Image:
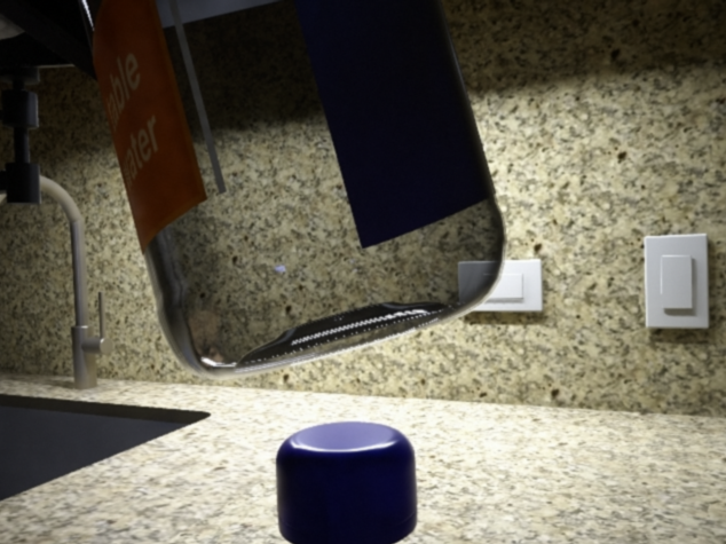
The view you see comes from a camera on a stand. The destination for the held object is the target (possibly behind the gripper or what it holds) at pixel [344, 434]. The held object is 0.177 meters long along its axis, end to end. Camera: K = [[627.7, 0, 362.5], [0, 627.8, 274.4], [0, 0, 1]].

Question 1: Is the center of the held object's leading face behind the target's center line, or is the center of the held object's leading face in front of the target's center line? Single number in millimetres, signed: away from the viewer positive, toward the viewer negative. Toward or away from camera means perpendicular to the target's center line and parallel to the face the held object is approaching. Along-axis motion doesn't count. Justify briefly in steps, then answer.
Leading end at (345, 344), target at (344, 434)
Gap along the axis ≈ 22.2 mm
Pushed straight on, it lands at (349, 457)
Its miss has a component of 23.5 px toward the viewer
Scale that way ≈ 1.47 px/mm
Offset = 23.5 / 1.47 = 16.0 mm
Answer: -16.0
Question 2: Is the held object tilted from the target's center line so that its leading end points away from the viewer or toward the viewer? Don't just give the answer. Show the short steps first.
If it were straight, the held object would be seen about 82° from end-on
It's seen about 87° from end-on
Its rear end leans 87 - 82 = 5° away from the viewer, so its leading end points toward the viewer
Answer: Toward
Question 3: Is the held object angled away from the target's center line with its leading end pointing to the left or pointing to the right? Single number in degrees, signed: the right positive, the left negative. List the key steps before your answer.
Leading end at (345, 344)
50 mm back along its center line: (279, 100)
If it were straight, that would be at (334, 84)
The difference has a component of 56.5 px to the left
At about 5.14 px/mm, that's 56.5 / 5.14 = 11.0 mm
Its rear end leans asin(11.0 / 50) = 13° that way, so its leading end points to the right
Answer: 13
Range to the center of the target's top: 14.3 cm
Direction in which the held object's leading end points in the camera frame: [0.26, 0.96, -0.05]
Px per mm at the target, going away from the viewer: 1.3
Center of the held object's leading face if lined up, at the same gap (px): (340, 334)
